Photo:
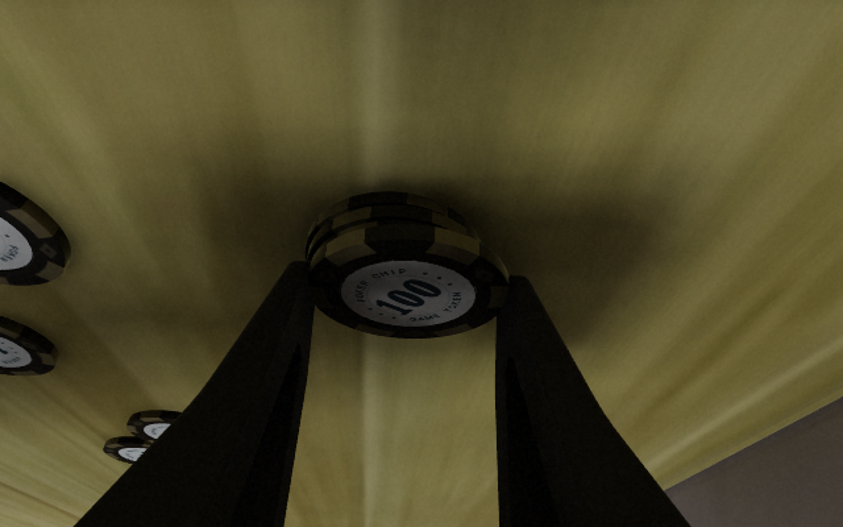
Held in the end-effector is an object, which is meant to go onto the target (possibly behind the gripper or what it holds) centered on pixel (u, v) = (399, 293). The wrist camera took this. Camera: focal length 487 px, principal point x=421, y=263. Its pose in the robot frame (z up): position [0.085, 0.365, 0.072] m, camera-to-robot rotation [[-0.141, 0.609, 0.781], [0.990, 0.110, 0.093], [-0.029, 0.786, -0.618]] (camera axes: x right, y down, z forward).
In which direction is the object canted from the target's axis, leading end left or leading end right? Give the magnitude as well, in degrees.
left, 1°
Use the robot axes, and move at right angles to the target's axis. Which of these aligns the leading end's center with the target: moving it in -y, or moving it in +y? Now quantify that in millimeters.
-y, 1.2 mm
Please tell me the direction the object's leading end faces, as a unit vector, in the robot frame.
[-0.09, -0.02, -1.00]
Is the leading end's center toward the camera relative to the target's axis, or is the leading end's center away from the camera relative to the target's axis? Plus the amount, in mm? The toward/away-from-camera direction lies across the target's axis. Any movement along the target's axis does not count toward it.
toward, 7.9 mm
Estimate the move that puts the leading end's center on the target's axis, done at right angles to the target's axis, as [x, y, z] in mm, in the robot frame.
[8.0, -1.2, 0.0]
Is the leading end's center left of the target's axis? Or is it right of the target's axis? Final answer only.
right
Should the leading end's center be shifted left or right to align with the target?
left
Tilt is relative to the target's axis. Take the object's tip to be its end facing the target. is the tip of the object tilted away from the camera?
no
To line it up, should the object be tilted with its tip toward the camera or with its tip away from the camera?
Tilt it 5° with its tip away from the camera.
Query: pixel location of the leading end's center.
x=408, y=283
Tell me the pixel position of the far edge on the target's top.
x=397, y=338
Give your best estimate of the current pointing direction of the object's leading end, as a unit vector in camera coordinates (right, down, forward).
[0.02, -0.84, 0.54]
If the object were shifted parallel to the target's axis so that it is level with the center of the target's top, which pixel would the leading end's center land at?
x=409, y=272
